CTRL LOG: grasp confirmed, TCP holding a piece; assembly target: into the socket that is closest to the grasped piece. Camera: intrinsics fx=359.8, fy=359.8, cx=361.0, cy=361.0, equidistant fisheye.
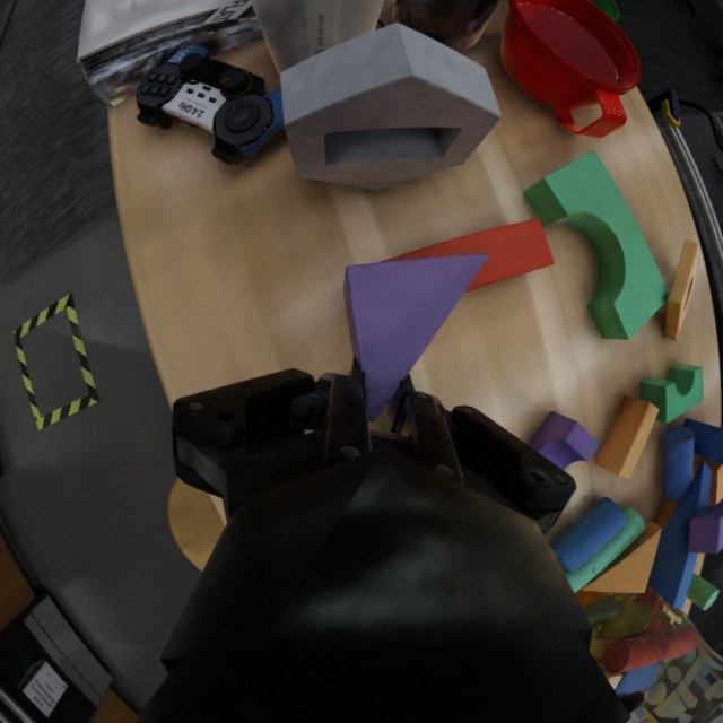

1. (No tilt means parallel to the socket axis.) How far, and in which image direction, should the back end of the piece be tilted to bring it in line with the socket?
2.6° to the left
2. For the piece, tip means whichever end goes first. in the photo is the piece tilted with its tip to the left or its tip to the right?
left
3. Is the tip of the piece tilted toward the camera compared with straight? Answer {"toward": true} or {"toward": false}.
{"toward": false}
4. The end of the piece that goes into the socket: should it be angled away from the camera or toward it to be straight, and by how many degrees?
Toward the camera, 8.9°
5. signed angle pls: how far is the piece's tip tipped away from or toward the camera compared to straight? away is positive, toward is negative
+8.9°
